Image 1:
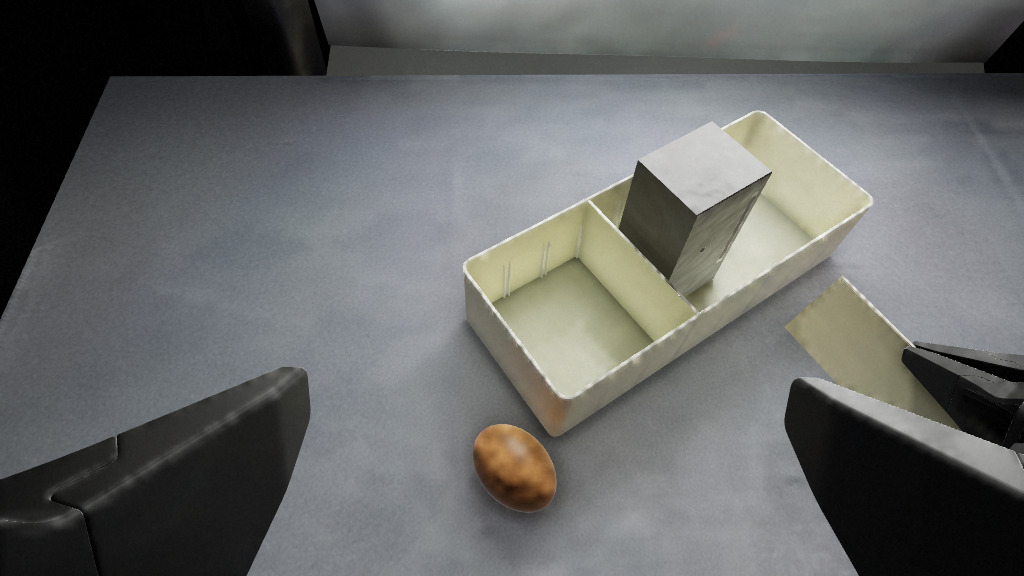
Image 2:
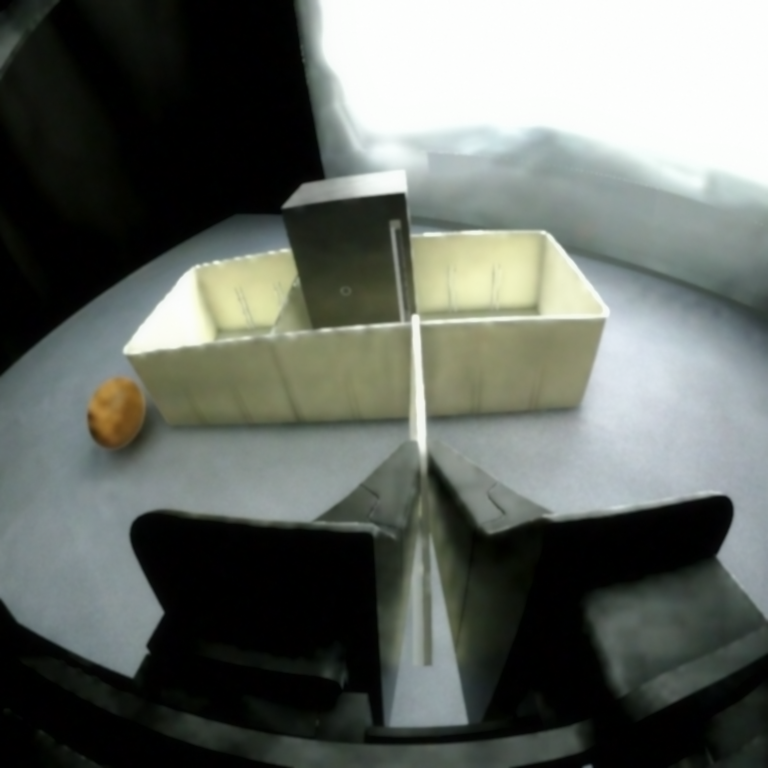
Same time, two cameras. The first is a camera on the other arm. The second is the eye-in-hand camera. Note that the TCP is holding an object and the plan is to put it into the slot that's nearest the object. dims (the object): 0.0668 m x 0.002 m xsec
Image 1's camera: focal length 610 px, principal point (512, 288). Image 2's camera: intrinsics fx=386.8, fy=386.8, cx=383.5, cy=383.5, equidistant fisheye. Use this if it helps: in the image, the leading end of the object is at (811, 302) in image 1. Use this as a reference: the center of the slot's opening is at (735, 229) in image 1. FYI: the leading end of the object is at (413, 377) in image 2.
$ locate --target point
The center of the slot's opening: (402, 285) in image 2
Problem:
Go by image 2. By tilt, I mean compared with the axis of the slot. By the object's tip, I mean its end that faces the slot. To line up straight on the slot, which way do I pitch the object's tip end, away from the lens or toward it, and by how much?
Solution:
Away from the lens, 5°

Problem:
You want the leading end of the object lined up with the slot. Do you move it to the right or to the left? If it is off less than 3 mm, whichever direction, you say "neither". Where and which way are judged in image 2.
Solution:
Left

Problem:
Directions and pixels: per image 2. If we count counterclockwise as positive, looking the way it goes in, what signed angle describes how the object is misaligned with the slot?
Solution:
-5°

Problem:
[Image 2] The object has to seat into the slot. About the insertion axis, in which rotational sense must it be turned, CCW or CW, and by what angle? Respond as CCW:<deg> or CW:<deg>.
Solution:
CCW:5

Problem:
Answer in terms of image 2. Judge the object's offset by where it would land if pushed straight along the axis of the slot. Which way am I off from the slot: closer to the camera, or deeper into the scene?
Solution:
Deeper into the scene.

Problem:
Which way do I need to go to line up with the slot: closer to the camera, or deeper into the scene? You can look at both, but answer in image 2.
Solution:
Closer to the camera.

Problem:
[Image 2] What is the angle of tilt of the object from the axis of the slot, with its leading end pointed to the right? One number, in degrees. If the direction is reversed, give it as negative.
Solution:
-1
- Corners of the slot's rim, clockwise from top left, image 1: (751, 198), (756, 194), (722, 257), (717, 260)
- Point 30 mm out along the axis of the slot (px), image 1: (767, 259)
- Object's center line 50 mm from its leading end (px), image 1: (869, 362)
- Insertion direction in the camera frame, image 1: [-0.56, -0.71, 0.43]
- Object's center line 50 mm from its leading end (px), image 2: (417, 482)
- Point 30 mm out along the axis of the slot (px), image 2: (402, 314)
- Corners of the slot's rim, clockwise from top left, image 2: (390, 227), (400, 227), (411, 335), (403, 335)
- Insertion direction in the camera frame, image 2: [0.03, -0.69, 0.73]
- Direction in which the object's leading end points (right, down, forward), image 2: [0.02, -0.75, 0.67]
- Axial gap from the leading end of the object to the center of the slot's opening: 0.0684 m
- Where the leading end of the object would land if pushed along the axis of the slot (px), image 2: (410, 295)
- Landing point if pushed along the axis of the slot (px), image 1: (736, 233)
